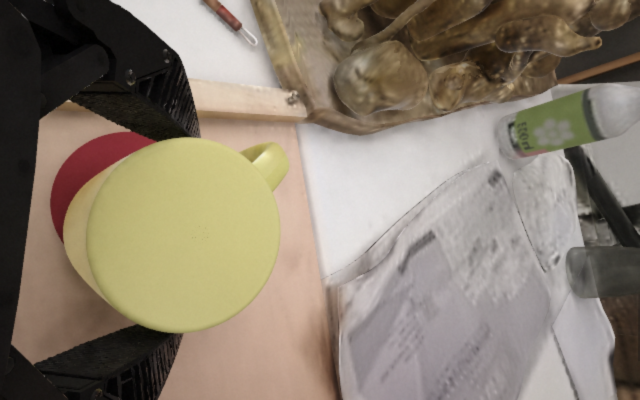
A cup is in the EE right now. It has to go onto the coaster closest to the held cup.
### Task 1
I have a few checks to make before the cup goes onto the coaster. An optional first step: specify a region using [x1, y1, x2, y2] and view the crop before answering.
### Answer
[0, 20, 330, 350]
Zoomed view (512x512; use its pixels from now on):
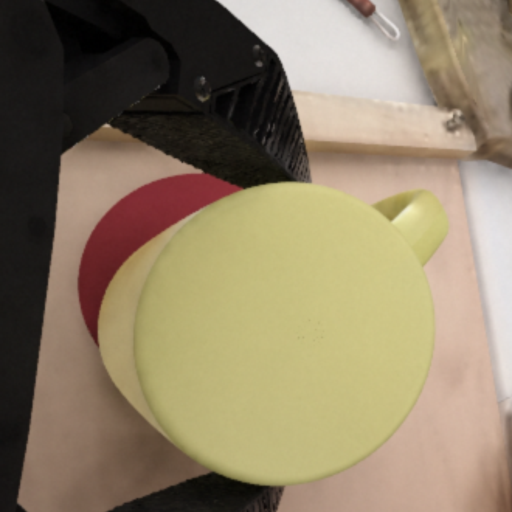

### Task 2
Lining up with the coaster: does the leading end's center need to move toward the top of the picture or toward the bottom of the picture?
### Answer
up

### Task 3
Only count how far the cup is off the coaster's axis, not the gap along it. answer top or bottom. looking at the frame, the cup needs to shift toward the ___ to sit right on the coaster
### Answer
top

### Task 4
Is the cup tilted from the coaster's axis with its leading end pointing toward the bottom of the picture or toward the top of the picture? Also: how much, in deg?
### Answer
up, 7°

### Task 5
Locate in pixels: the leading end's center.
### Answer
[219, 324]

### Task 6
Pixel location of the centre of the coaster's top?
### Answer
[217, 284]

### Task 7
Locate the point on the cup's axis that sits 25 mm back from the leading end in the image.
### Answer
[236, 327]

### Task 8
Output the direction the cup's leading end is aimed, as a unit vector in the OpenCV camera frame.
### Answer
[-0.62, 0.03, 0.79]

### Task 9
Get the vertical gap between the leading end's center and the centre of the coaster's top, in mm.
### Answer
7.4 mm

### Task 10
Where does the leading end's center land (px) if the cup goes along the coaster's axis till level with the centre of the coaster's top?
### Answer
[214, 326]

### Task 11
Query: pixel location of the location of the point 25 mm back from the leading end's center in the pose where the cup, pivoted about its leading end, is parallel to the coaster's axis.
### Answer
[237, 318]
